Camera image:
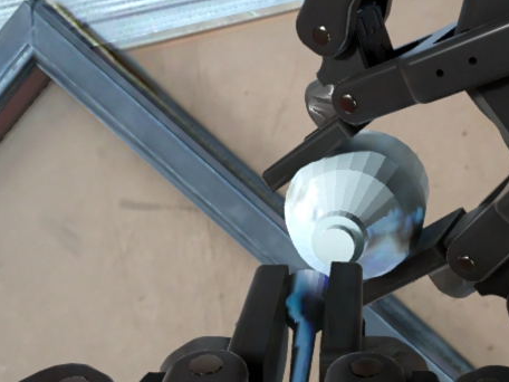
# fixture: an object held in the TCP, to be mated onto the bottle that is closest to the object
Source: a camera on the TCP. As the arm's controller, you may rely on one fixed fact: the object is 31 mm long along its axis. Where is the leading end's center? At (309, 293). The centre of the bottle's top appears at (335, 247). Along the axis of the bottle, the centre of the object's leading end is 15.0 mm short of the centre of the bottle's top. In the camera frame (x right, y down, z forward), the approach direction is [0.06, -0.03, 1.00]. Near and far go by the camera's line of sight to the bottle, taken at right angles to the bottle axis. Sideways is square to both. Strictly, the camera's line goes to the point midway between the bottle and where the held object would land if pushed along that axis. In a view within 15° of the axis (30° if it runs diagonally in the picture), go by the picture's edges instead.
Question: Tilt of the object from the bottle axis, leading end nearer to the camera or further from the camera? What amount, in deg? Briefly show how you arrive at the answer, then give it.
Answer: Leading end at (309, 293)
20 mm back along its center line: (298, 368)
If it were straight, that would be at (291, 329)
The difference has a component of 36.3 px further from the camera
At about 5.14 px/mm, that's 36.3 / 5.14 = 7.1 mm
Its tail end leans asin(7.1 / 20) = 21° that way, so its leading end points nearer to the camera
Answer: 21° nearer
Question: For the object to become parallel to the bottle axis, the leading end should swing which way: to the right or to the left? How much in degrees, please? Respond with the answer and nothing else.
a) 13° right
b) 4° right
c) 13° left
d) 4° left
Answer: a
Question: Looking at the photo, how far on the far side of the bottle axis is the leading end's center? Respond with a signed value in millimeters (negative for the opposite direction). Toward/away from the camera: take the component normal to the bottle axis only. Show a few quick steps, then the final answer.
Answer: Leading end at (309, 293), bottle at (335, 247)
Gap along the axis ≈ 15.0 mm
Pushed straight on, it lands at (319, 271)
Its miss has a component of 28.1 px further from the camera
Scale that way ≈ 4.18 px/mm
Offset = 28.1 / 4.18 = 6.7 mm
Answer: 6.7
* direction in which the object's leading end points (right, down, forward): [0.00, -0.44, 0.90]
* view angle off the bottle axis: 18°
